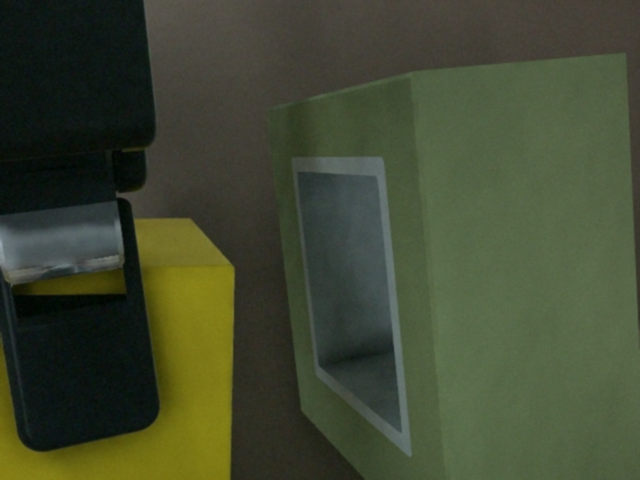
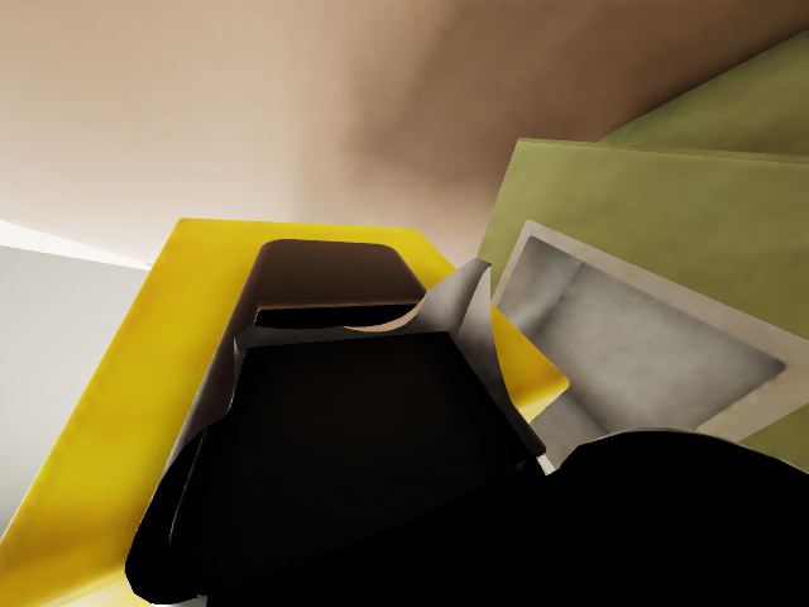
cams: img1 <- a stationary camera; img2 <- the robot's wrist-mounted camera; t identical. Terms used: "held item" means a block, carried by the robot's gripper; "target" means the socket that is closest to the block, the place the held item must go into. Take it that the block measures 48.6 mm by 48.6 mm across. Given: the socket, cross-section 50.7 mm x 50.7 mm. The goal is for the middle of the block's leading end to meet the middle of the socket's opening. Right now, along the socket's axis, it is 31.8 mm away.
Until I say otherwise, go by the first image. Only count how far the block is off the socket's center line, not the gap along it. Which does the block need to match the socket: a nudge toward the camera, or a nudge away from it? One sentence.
It needs a nudge away from the camera.

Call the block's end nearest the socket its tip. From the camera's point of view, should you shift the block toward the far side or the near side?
The far side

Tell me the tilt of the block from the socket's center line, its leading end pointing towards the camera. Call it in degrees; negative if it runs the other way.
-1

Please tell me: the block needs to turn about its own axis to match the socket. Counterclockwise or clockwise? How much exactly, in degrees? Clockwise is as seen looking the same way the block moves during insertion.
5° counterclockwise

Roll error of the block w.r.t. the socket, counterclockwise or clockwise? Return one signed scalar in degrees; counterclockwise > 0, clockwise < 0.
-5

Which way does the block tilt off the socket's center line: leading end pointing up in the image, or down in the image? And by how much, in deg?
7° down

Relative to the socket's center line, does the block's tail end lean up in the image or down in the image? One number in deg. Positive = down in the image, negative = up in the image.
-7

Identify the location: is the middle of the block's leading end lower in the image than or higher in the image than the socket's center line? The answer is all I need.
lower

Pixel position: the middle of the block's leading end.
(209, 352)

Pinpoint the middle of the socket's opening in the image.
(343, 287)

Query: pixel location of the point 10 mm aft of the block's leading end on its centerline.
(159, 356)

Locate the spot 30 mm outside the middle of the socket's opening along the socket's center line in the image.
(209, 311)

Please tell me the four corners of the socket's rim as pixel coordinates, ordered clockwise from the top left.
(296, 171), (377, 176), (402, 435), (318, 365)

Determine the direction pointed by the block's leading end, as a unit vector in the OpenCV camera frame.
[0.95, -0.02, 0.32]

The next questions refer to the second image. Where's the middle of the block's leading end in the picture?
(434, 356)

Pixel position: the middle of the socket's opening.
(552, 357)

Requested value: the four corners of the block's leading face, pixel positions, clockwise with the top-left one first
(416, 226), (576, 382), (452, 492), (385, 347)

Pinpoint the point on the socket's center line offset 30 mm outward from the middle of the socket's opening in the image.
(457, 372)

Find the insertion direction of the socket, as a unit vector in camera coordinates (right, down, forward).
[0.94, -0.03, 0.34]

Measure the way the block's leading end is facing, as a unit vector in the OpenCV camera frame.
[0.89, -0.10, 0.44]

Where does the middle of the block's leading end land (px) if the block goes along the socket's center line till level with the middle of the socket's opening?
(527, 345)

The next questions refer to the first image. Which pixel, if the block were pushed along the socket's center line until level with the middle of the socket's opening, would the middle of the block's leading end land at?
(351, 324)

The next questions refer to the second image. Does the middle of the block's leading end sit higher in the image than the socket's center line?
yes

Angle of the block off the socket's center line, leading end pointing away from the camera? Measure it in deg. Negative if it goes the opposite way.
+5
